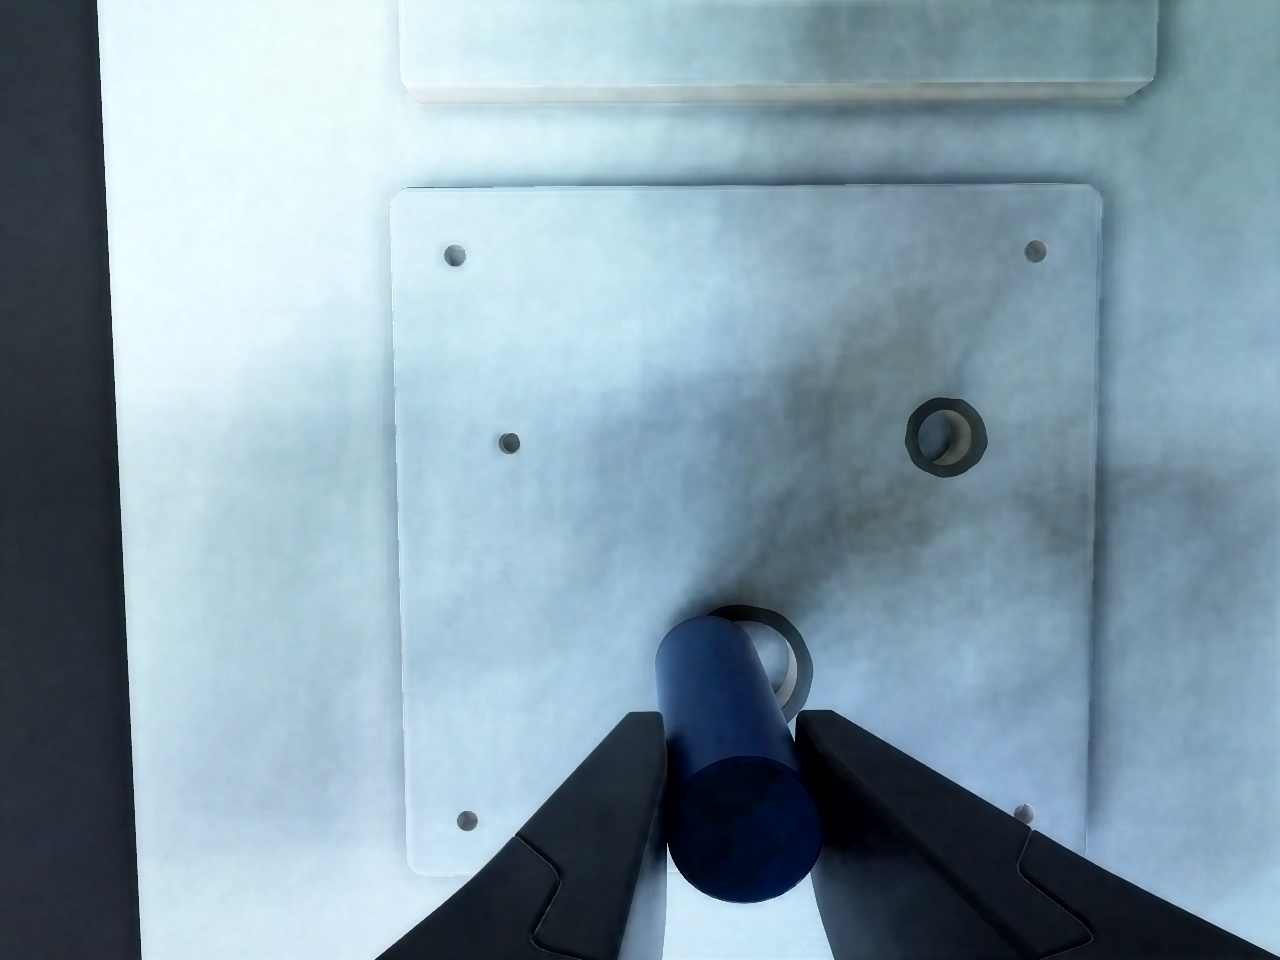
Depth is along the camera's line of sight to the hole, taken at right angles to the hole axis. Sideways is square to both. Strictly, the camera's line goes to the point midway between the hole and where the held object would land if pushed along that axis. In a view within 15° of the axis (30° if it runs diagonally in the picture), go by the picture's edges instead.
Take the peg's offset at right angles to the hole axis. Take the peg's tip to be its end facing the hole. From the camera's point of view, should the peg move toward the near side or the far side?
Toward the far side.

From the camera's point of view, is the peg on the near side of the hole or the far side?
The near side.

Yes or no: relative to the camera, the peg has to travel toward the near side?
No

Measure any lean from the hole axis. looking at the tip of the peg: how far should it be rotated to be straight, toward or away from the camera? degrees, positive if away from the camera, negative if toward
+4°

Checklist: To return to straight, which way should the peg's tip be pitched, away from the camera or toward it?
The tip should be pitched 4° away from the camera.

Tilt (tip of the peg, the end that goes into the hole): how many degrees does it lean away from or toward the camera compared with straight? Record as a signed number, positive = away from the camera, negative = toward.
-4°

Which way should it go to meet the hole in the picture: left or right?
Right

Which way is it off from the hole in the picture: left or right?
Left

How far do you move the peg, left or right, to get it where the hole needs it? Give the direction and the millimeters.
5 mm right

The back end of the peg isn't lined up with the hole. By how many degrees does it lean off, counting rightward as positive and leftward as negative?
-2°
